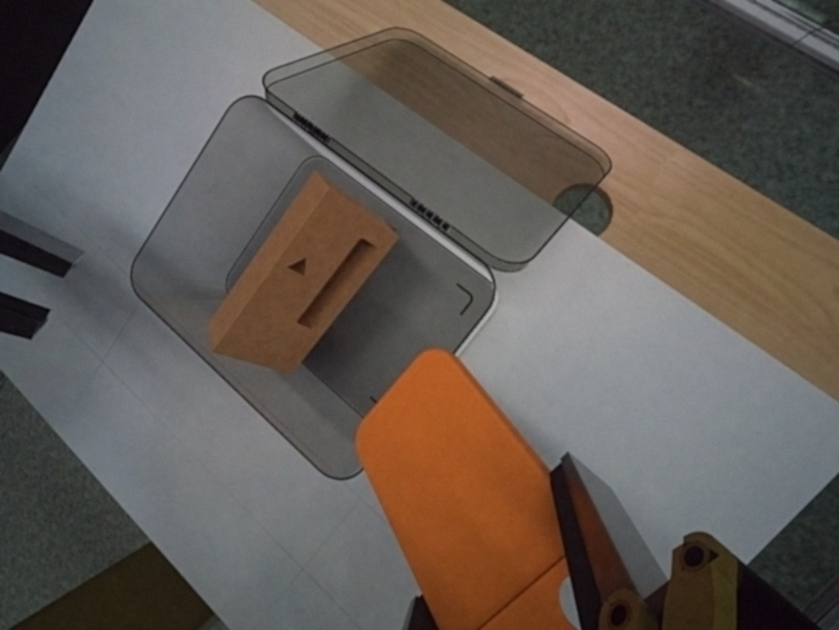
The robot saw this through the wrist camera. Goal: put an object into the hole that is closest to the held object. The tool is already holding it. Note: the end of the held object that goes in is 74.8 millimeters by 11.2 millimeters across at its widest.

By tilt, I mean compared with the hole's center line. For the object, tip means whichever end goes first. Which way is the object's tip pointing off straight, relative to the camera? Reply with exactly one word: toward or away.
toward

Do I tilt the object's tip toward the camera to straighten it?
No.

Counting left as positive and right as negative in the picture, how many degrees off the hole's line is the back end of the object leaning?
-2°

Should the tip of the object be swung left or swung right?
It should be swung right.
